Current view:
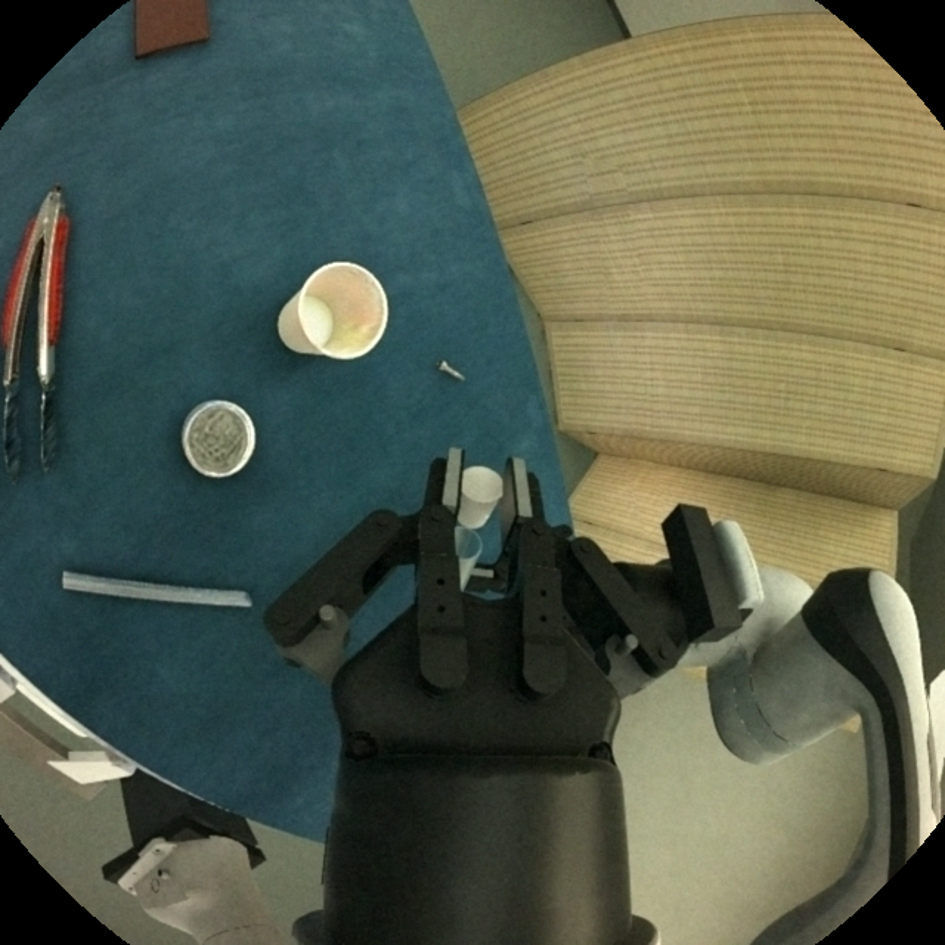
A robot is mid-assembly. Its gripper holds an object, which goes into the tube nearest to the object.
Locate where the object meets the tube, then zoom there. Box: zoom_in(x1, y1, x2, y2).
zoom_in(390, 450, 540, 600)
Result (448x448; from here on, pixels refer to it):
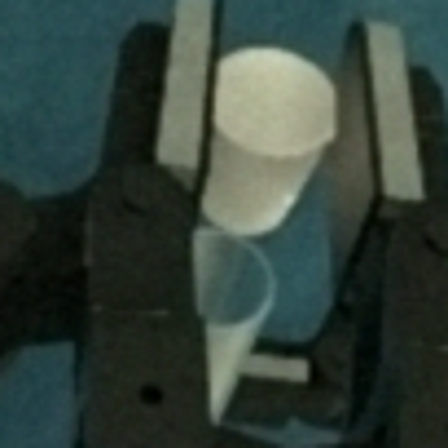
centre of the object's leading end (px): (241, 198)
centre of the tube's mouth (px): (215, 277)
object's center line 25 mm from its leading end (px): (271, 104)
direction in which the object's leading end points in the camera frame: [-0.18, 0.65, 0.74]
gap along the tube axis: 15.1 mm
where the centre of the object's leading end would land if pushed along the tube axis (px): (224, 247)

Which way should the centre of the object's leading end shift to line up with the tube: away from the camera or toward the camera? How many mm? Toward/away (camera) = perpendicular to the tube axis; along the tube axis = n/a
toward, 6.4 mm

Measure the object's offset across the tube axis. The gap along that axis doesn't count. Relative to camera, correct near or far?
Near
